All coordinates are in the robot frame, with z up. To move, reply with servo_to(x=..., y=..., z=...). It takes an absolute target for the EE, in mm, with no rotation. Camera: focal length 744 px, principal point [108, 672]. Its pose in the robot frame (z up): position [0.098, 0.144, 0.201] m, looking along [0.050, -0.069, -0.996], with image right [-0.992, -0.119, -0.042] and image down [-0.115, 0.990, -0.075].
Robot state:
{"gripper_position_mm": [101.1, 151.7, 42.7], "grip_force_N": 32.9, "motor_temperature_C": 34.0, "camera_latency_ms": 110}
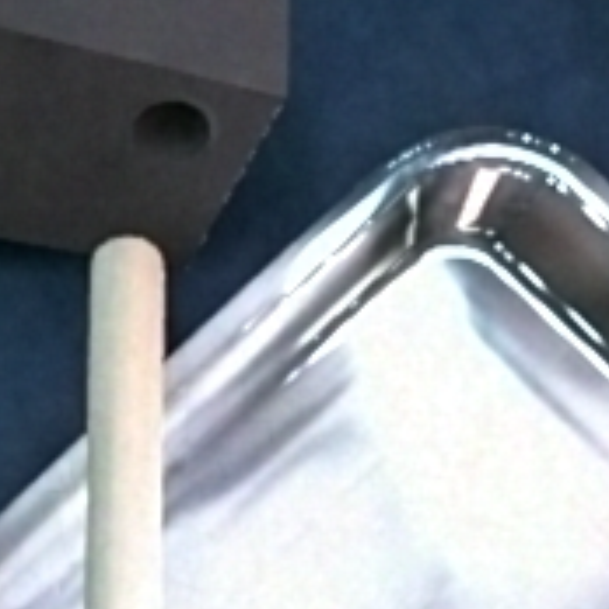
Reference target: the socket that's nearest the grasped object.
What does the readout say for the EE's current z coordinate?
42.7
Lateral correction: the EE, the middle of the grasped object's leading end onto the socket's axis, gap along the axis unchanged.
servo_to(x=91.8, y=150.8, z=50.0)
